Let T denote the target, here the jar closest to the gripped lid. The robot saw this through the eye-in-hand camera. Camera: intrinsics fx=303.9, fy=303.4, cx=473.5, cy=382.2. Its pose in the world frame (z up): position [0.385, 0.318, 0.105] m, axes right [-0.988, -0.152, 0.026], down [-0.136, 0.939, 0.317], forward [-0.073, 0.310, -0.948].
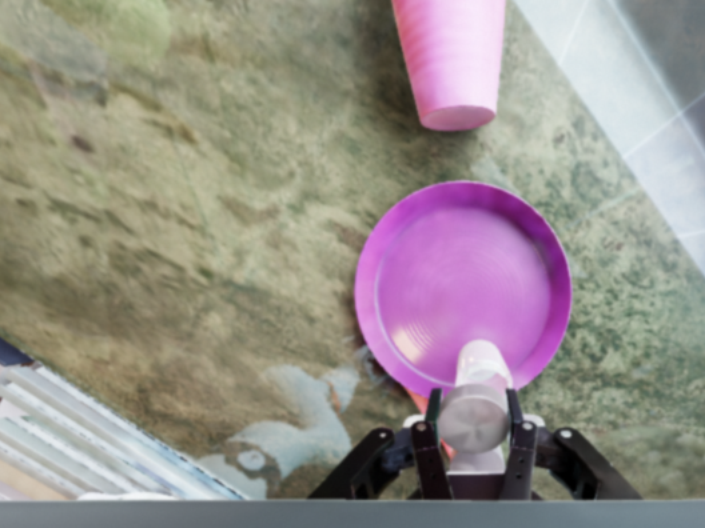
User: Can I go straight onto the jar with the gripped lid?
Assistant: Not yet. Swing the gripped lid's tail end 2.3° right and 10.7° to the near side, pivoting on its leading end. Move the gripped lid 9.3 mm right and 3.7 mm to the near side. Then guide it straight on.

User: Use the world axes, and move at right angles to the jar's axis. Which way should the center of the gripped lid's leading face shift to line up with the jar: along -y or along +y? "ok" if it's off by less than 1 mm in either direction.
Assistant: -y

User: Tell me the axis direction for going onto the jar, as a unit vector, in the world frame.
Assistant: [0.00, 0.00, -1.00]

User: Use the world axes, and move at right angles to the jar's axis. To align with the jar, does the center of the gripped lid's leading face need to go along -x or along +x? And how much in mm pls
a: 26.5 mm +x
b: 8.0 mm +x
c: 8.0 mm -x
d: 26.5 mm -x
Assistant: c

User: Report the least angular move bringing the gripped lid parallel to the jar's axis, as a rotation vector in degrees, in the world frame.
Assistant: [11, 1, 0]
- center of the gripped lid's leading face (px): (473, 412)
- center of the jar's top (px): (485, 392)
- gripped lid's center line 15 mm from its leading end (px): (473, 427)
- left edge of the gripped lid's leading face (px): (440, 415)

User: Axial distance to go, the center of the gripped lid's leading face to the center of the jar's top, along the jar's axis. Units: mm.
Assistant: Can't tell exactly from this far: roughly 6 to 28 mm. A closer look would settle it.
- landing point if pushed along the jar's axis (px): (472, 399)
